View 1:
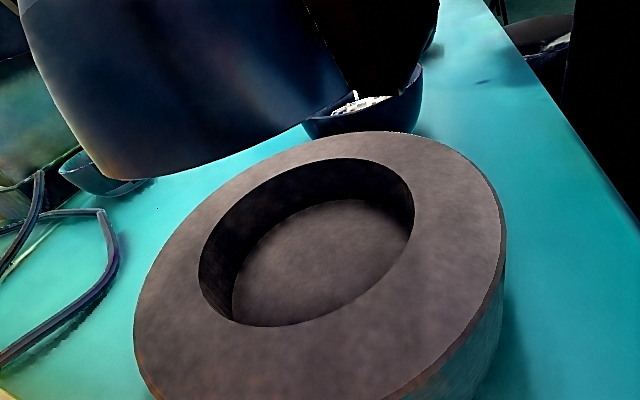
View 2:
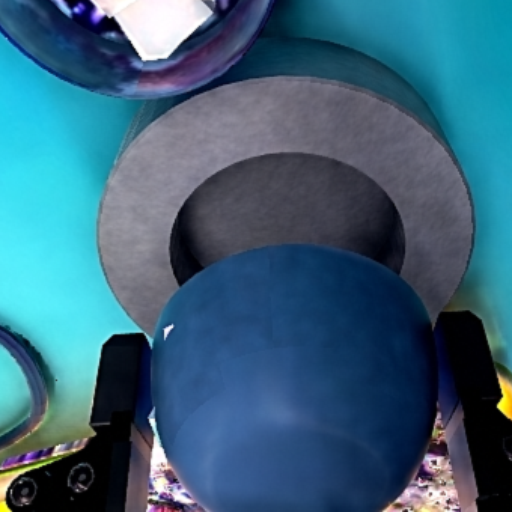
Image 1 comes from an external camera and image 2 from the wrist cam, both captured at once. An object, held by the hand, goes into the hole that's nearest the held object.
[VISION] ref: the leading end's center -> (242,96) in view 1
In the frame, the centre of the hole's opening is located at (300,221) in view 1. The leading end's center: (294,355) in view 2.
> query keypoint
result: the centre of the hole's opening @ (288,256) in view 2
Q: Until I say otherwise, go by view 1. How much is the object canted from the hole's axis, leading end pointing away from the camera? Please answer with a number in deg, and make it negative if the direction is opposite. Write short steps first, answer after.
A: Leading end at (242,96)
10 mm back along its center line: (220,48)
If it were straight, that would be at (219,49)
The difference has a component of 0.1 px further from the camera
At about 0.48 px/mm, that's 0.1 / 0.48 = 0.2 mm
Its rear end leans asin(0.2 / 10) = 1° that way, so its leading end points nearer to the camera
Final answer: -1
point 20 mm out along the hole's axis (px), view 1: (271,164)
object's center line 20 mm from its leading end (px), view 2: (297,429)
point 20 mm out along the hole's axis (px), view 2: (291,306)
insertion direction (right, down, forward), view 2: [-0.05, -0.59, 0.80]
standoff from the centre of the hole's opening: 37.5 mm
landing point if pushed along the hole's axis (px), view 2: (288,253)
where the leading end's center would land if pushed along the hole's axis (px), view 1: (303,218)
